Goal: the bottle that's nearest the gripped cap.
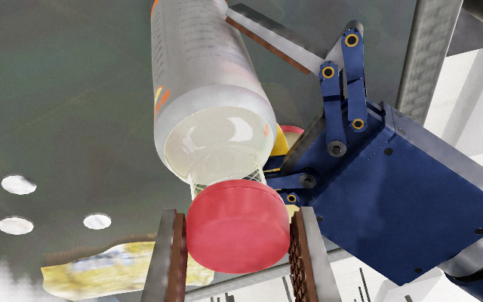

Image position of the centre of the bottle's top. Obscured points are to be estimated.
[231, 199]
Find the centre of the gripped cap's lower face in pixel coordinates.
[237, 209]
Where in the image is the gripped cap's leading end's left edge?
[191, 215]
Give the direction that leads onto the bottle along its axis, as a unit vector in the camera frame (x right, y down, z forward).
[-0.20, -0.71, 0.68]
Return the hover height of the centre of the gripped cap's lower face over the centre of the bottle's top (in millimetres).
5.6 mm
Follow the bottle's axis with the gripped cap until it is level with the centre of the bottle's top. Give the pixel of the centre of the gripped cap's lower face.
[234, 198]
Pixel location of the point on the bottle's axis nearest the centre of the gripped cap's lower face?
[233, 210]
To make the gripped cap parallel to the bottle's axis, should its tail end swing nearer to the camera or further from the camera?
Further
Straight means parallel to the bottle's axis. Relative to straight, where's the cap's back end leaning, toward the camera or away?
It's leaning toward the camera.
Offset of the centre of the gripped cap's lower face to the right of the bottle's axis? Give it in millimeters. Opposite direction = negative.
1.4
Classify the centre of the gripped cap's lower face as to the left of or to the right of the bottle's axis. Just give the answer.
Right
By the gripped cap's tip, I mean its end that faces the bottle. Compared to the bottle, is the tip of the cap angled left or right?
Right.
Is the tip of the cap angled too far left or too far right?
Too far right
